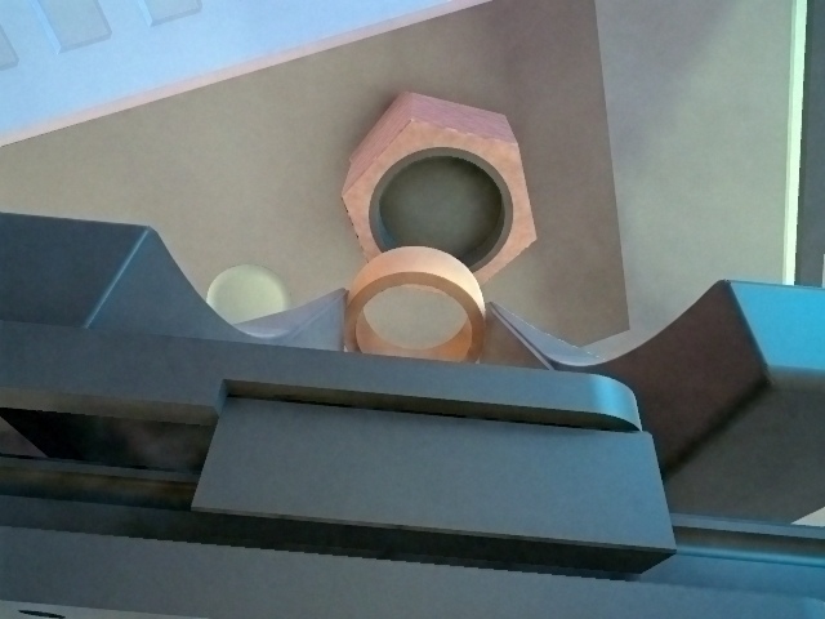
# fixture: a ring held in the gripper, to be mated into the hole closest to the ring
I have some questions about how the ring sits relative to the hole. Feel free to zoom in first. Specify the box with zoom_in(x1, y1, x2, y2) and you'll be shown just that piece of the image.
zoom_in(250, 120, 550, 420)
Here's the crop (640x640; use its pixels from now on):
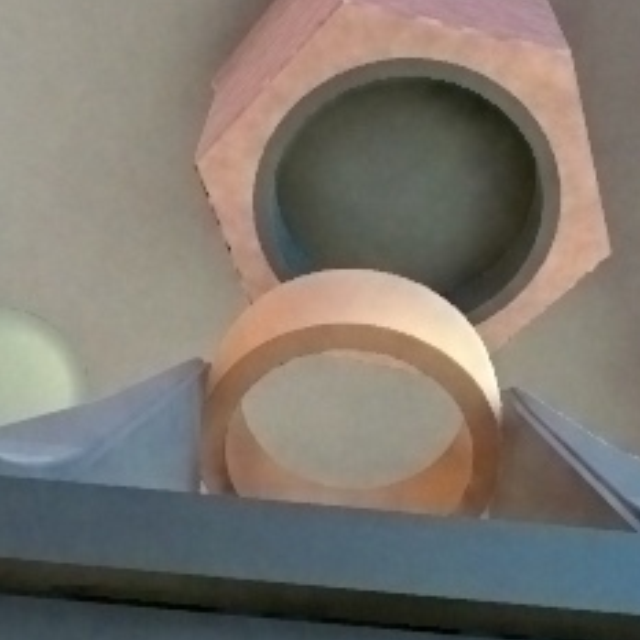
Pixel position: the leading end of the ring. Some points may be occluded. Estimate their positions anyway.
[353, 396]
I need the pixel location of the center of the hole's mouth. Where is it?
[406, 210]
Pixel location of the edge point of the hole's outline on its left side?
[270, 212]
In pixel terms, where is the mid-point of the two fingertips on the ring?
[345, 396]
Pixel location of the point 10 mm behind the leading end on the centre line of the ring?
[350, 434]
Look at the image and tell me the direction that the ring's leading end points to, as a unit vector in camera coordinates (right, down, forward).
[0.04, -0.53, 0.85]
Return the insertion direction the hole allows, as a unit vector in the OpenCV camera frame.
[0.02, -0.57, 0.82]
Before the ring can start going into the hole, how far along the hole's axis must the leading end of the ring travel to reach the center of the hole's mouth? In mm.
27 mm
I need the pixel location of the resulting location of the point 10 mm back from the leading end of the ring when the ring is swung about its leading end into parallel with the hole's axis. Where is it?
[352, 437]
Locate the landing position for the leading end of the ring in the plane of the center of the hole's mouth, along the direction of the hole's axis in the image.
[355, 303]
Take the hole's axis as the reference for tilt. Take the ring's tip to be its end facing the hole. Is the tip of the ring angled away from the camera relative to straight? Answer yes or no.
yes
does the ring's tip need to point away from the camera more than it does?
no
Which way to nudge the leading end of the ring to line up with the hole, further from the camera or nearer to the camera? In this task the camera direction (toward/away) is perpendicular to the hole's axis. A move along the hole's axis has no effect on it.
nearer
